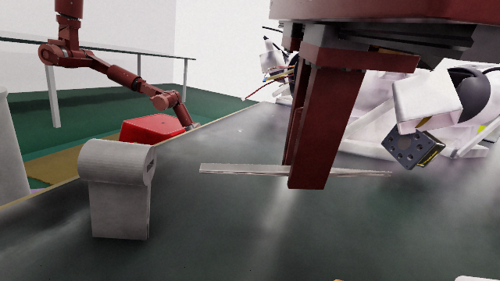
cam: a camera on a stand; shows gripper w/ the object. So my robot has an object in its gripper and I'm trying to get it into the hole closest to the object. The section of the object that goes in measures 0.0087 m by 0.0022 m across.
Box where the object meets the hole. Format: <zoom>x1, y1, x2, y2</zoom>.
<zoom>120, 100, 280, 260</zoom>
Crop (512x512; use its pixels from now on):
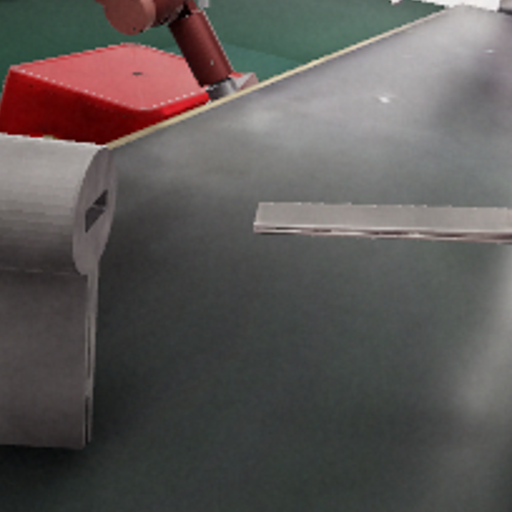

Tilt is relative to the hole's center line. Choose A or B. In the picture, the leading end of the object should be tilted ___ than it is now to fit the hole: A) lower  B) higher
B

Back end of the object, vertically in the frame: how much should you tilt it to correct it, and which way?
4°, down

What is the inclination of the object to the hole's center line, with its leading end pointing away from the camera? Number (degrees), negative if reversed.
2

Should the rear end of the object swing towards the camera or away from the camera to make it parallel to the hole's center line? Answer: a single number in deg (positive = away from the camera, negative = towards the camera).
2

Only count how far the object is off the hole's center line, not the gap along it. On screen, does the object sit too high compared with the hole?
Yes

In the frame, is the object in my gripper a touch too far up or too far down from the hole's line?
up

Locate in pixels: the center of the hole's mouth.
(96, 210)

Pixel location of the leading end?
(256, 217)

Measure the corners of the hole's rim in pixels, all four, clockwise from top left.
(106, 189), (105, 208), (86, 231), (86, 211)

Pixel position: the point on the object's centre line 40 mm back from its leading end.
(466, 225)

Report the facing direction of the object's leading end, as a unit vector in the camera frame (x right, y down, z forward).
[-0.99, -0.05, -0.10]

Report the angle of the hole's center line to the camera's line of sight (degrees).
74°

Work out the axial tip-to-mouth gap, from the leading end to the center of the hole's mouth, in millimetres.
28.9 mm
